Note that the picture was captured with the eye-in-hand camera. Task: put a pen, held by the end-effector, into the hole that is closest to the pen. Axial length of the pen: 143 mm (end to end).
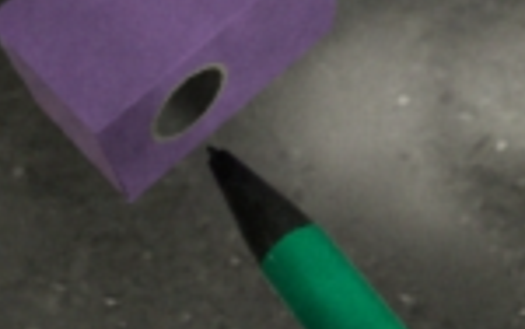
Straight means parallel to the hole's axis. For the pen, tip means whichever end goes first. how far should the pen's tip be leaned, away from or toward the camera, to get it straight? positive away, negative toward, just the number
-18°
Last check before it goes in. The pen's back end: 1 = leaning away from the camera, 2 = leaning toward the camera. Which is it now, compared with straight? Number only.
2
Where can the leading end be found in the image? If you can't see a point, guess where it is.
(209, 147)
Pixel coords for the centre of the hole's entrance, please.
(189, 103)
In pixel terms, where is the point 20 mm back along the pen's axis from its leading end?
(277, 232)
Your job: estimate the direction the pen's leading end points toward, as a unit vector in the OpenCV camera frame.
[-0.47, -0.63, 0.62]
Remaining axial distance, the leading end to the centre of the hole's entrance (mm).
8.0 mm
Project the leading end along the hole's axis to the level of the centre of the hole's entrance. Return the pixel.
(176, 115)
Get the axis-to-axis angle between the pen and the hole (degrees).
19
